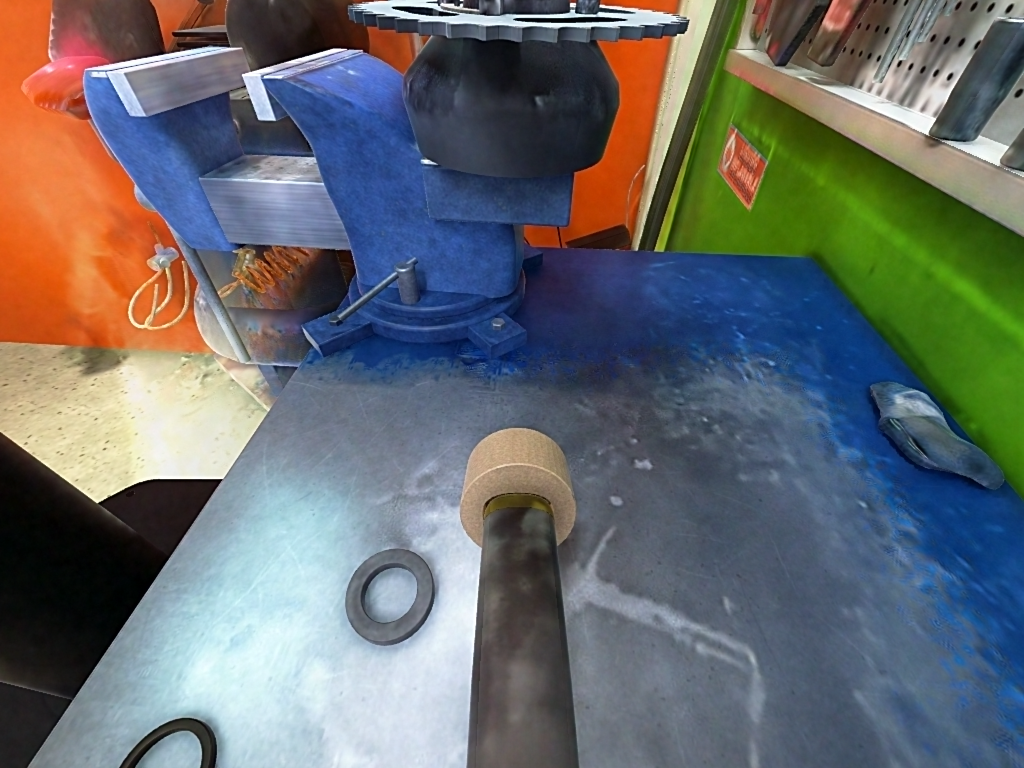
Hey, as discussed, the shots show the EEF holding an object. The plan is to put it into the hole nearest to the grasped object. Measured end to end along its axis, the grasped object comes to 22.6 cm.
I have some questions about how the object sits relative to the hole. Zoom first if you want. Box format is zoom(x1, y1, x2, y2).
zoom(300, 338, 730, 768)
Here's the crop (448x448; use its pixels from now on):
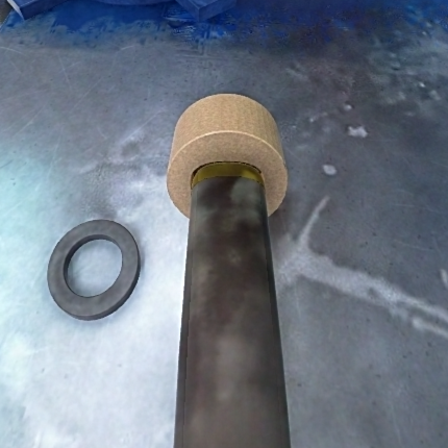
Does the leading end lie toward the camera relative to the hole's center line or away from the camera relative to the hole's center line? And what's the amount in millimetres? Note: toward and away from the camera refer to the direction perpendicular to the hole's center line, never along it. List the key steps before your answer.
Leading end at (227, 179), hole at (227, 183)
Gap along the axis ≈ 0.4 mm
Pushed straight in, it lands at (227, 178)
Its miss has a component of 4.9 px toward the camera
Scale that way ≈ 1.9 px/mm
Offset = 4.9 / 1.9 = 2.6 mm
Answer: Toward, 2.6 mm
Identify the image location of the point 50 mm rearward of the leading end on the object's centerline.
(230, 281)
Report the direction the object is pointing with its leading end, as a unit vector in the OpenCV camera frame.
[0.00, -0.38, 0.93]
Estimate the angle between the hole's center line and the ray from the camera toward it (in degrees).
39°
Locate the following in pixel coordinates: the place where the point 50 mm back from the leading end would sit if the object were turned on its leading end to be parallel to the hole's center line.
(230, 280)
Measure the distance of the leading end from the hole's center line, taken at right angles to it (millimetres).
2.6 mm
